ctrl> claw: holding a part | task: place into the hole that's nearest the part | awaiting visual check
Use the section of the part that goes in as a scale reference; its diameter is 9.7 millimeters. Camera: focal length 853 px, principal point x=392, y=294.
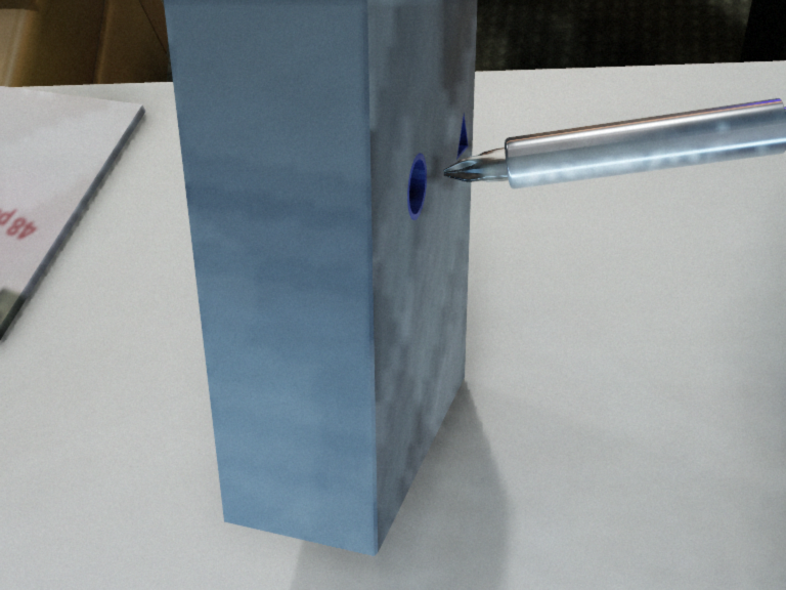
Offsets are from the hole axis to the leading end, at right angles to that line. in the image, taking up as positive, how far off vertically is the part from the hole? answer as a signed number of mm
+3.1 mm
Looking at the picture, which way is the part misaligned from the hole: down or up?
Up
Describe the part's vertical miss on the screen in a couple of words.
Too far up
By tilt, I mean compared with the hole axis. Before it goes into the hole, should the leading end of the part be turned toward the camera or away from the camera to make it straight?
away
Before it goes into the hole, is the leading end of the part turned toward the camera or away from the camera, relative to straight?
toward
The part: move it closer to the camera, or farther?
Closer
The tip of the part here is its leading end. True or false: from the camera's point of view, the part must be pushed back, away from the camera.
False
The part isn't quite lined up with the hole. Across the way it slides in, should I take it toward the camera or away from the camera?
toward
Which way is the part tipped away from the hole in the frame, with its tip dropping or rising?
dropping
